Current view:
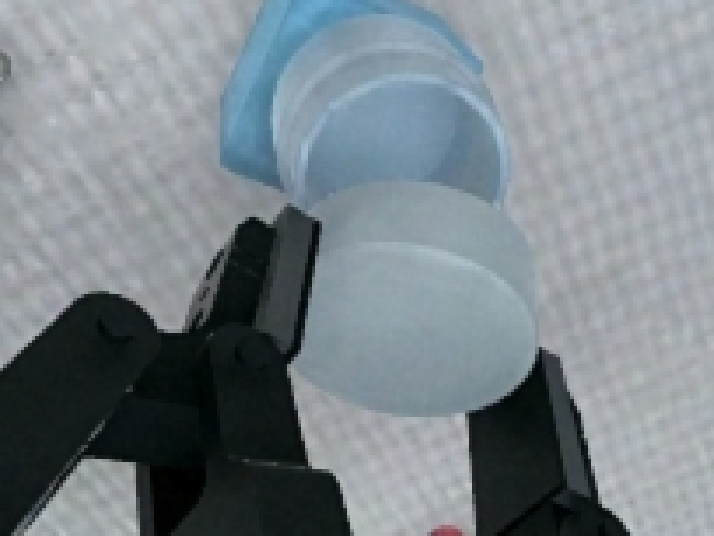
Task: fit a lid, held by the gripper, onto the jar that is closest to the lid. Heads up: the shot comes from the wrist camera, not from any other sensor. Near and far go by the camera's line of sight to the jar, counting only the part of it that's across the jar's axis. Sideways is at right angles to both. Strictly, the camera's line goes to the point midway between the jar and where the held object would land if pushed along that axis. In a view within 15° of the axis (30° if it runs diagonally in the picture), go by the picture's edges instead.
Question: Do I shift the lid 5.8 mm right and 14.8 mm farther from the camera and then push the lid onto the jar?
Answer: Not yet. That move goes the wrong way. Tilt the lid's back end 21.4° right and 10.1° closer to the camera, pivoting on its leading end. Move the lid 5.8 mm right and 14.8 mm closer to the camera. Then guide it straight on.
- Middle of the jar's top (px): [404, 180]
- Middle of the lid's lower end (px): [411, 272]
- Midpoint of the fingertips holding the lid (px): [399, 325]
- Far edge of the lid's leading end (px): [452, 349]
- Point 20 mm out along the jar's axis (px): [424, 224]
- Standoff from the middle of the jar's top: 9.8 mm
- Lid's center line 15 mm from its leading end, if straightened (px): [427, 312]
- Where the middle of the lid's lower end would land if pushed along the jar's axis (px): [402, 249]
